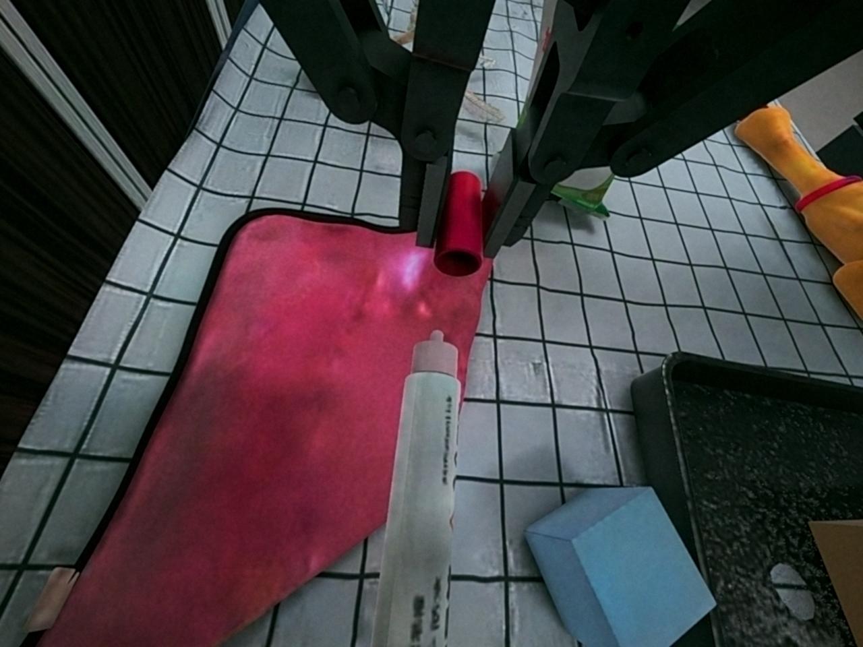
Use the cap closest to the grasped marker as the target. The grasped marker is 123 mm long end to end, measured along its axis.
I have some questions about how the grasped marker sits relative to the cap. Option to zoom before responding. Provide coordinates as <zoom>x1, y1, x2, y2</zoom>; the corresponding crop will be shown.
<zoom>280, 210, 630, 560</zoom>
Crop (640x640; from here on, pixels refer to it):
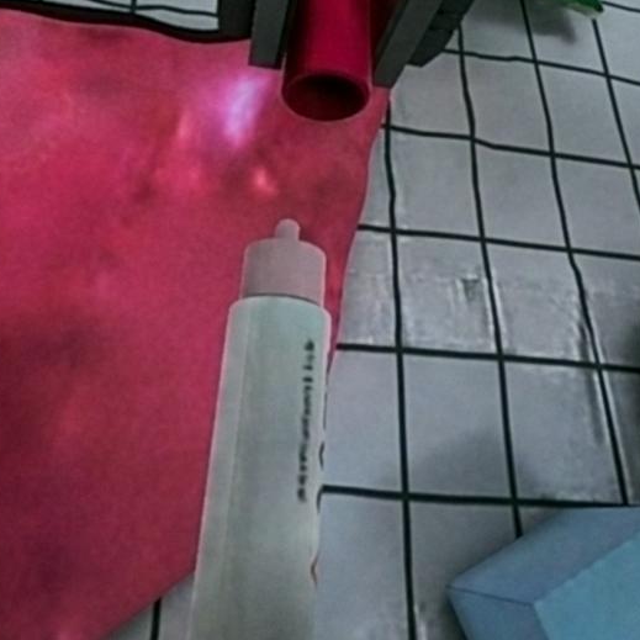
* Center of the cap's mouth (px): (325, 98)
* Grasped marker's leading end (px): (288, 220)
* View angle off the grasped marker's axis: 64.1°
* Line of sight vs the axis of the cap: 54.0°
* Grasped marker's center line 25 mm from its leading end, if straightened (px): (275, 379)
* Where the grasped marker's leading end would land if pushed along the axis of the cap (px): (299, 89)

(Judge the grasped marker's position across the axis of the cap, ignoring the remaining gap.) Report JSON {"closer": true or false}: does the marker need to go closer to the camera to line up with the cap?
{"closer": false}

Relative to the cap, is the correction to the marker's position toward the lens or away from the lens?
Away from the lens

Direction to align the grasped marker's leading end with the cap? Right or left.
Right

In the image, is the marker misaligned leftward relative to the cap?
Yes

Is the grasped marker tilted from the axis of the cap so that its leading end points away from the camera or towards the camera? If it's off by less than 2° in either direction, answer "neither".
neither
